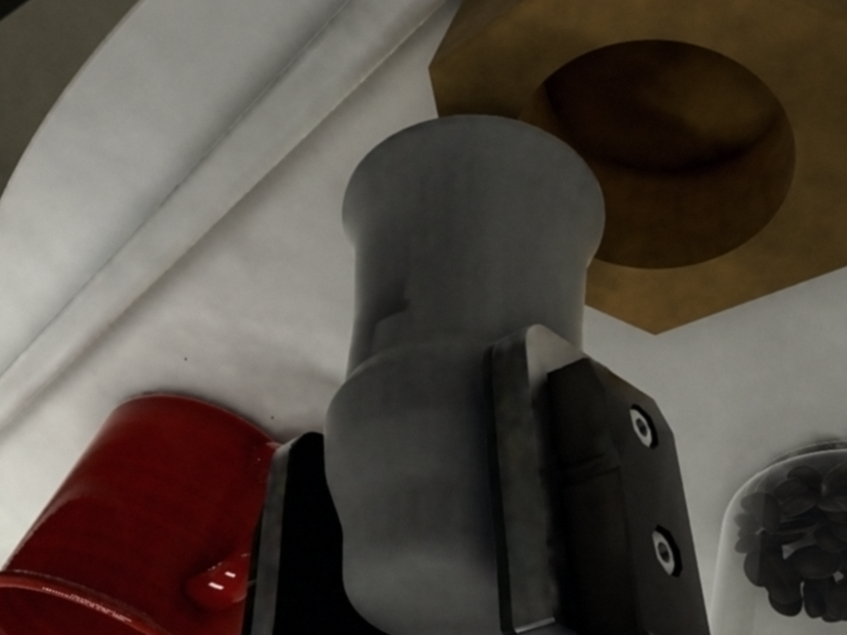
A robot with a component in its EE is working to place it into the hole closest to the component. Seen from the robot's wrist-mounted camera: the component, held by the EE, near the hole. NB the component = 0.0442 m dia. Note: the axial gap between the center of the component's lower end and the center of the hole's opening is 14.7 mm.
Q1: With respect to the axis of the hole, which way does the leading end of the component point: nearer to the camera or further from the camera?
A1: nearer
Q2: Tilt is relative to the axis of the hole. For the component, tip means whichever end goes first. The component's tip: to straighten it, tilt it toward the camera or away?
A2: Away, by 4.0°.
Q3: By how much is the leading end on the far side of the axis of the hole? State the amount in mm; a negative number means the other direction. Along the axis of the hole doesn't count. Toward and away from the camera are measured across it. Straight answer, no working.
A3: +8
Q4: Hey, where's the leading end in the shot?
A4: [471, 215]
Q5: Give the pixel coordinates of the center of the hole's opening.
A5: [646, 165]
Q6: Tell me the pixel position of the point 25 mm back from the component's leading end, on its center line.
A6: [466, 328]
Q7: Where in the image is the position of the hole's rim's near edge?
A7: [690, 43]
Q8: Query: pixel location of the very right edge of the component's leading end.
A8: [600, 229]
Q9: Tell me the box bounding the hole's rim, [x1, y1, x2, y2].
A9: [512, 40, 795, 269]
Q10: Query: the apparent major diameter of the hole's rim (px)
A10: 284 px
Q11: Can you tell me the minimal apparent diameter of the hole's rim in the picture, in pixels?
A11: 228 px
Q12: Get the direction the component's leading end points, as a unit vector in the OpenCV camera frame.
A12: [0.10, -0.76, 0.64]
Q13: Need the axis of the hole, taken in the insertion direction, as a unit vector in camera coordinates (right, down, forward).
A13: [0.30, -0.68, 0.67]
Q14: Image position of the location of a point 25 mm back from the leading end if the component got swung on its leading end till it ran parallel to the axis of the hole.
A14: [434, 314]
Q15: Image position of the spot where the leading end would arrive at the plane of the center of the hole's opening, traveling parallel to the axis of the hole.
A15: [489, 167]
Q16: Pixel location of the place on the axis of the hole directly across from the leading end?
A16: [637, 217]
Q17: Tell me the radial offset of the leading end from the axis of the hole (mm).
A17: 28 mm
